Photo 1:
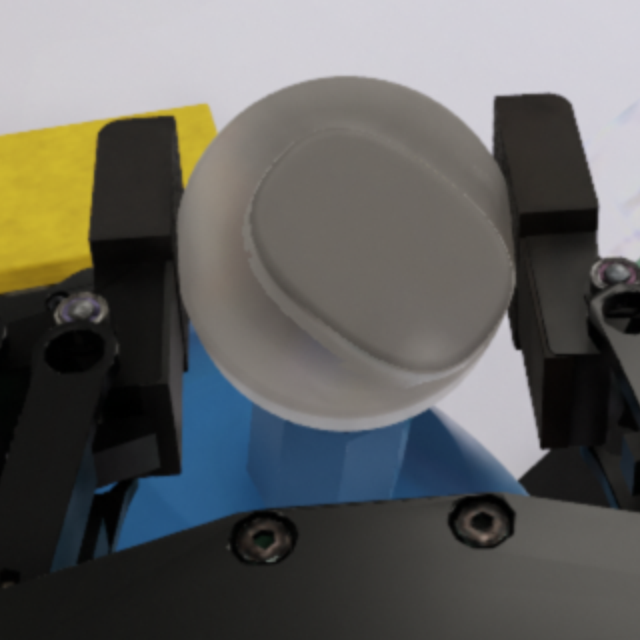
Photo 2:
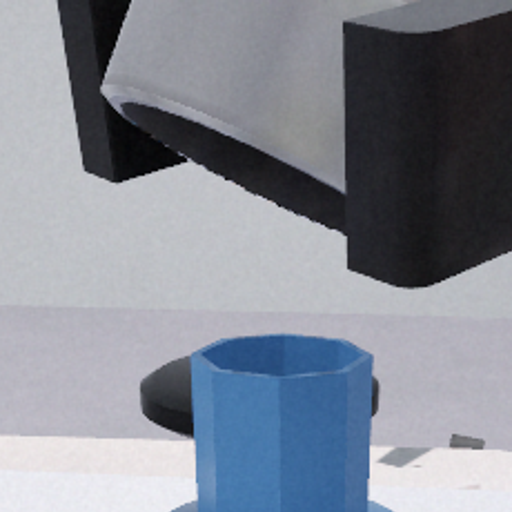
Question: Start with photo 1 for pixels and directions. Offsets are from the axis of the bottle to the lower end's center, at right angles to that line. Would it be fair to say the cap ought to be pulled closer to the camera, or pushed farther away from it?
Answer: pulled
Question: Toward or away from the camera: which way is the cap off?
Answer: Away from the camera
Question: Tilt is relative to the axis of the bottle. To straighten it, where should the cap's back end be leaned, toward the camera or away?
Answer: It should be leaned away from the camera.
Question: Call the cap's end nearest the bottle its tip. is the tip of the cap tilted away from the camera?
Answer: yes
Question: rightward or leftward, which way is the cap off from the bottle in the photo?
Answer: leftward
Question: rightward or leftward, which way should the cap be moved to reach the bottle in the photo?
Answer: rightward
